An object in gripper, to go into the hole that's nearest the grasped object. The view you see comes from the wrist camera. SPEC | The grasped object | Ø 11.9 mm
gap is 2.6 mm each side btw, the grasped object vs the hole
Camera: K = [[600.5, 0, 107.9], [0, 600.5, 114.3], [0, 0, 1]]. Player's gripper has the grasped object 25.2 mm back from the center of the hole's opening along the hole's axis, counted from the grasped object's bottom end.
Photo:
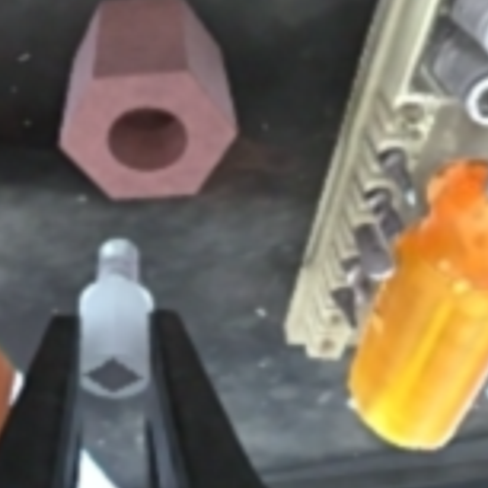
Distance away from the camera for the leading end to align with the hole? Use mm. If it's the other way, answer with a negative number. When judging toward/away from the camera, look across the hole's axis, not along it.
-6.3
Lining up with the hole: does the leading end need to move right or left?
right
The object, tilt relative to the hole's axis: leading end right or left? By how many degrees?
0°
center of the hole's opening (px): [147, 140]
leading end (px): [118, 251]
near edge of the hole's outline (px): [148, 106]
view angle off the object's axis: 47°
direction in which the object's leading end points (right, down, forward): [0.05, -0.56, 0.83]
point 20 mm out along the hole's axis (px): [148, 207]
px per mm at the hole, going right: 4.7
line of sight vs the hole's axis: 38°
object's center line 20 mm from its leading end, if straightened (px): [115, 349]
